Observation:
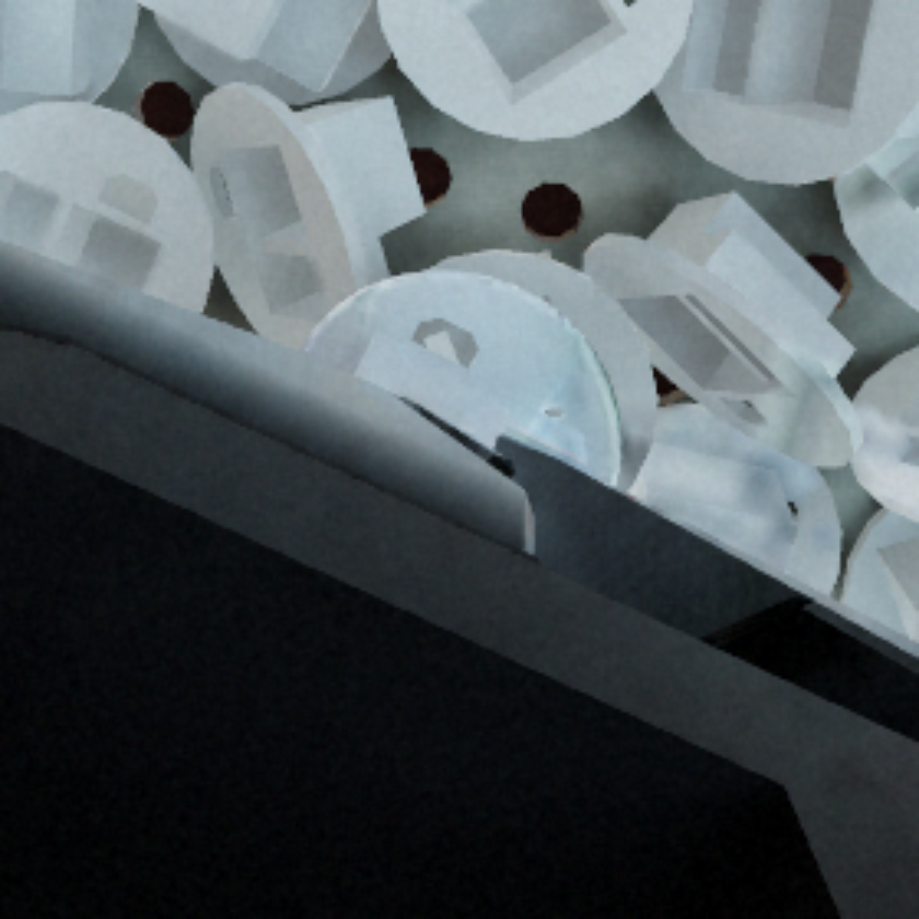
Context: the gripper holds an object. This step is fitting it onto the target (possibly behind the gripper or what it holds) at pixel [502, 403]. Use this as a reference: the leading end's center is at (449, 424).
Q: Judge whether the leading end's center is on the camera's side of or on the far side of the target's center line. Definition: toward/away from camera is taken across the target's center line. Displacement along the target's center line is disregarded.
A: camera's side

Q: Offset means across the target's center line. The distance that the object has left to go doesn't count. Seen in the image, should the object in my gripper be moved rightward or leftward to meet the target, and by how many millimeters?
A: Rightward, 5.3 mm

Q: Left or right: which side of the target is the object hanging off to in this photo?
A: left

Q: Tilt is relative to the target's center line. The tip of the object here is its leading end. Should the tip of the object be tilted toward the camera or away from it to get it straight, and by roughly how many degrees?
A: Away from the camera, 4°

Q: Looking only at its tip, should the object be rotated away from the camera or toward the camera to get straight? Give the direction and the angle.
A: Away from the camera, 4°

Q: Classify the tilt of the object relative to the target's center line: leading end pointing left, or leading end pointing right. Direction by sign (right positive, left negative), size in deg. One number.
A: 1

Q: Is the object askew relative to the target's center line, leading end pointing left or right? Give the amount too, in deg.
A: 1° right
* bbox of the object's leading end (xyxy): [286, 267, 617, 575]
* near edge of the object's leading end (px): (458, 266)
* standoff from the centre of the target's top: 12.1 mm
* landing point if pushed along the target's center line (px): (454, 380)
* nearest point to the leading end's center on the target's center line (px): (501, 450)
